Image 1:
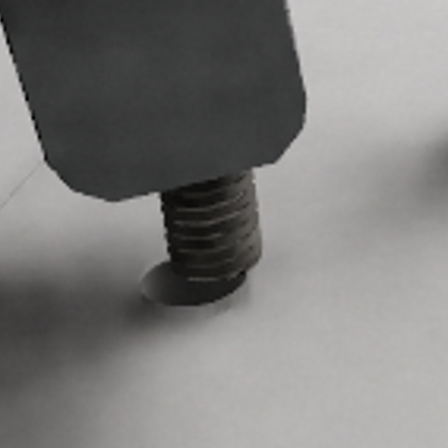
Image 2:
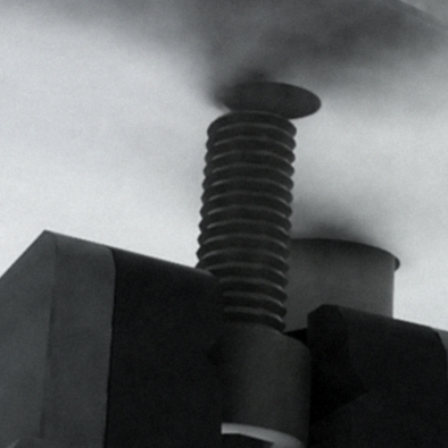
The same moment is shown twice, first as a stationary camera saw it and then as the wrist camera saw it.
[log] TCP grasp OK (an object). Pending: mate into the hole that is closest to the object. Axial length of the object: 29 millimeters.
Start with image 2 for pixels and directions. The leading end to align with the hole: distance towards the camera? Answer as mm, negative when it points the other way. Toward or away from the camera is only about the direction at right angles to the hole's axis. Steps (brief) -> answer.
Image 2: leading end at (252, 127), hole at (271, 102)
Image 1: leading end at (216, 259), hole at (193, 278)
Let g be the gap along the axis, d the offset away from image 2's camera, and s the offset to the right in image 2
s ≈ -1.6 mm
In image 2 it looks 2.4 mm out along the axis: 0.93 g + 0.37 d = 2.4
In image 1 it looks 2.1 mm across the axis (right is positive): 0.92 d - 0.39 s = 2.1
Solving: g = 1.9 mm, d = 1.6 mm
Final answer: +1.6

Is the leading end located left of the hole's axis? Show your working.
Leading end at (252, 127), hole at (271, 102)
Gap along the axis ≈ 1.9 mm
Pushed straight in, it lands at (253, 107)
Its miss has a component of 17.2 px left
Scale that way ≈ 11.01 px/mm
Offset = 17.2 / 11.01 = 1.6 mm
Final answer: Yes

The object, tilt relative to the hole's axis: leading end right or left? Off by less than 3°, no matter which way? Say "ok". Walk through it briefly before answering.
Leading end at (252, 127)
20 mm back along its center line: (236, 342)
If it were straight, that would be at (235, 346)
The difference has a component of 0.5 px right
At about 11.81 px/mm, that's 0.5 / 11.81 = 0.0 mm
Its rear end leans asin(0.0 / 20) = 0° that way
Final answer: ok

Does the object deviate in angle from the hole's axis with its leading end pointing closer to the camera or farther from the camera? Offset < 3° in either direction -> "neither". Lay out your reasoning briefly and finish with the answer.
If it were straight, the object would be seen about 69° from end-on
It's seen about 65° from end-on
Its rear end leans 69 - 65 = 4° closer to the camera, so its leading end points farther from the camera
Final answer: Farther
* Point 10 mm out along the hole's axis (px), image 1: (185, 172)
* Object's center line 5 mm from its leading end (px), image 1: (209, 207)
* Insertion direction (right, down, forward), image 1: [0.03, 0.96, 0.28]
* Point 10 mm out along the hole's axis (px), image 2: (263, 207)
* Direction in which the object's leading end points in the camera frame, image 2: [0.09, -0.86, 0.50]
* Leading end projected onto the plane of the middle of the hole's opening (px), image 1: (218, 280)

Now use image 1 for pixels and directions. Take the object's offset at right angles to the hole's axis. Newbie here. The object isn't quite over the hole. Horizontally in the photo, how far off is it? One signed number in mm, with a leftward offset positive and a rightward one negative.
-2.1 mm

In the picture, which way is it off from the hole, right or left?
right

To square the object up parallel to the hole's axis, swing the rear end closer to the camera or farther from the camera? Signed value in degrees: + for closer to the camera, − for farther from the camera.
-1
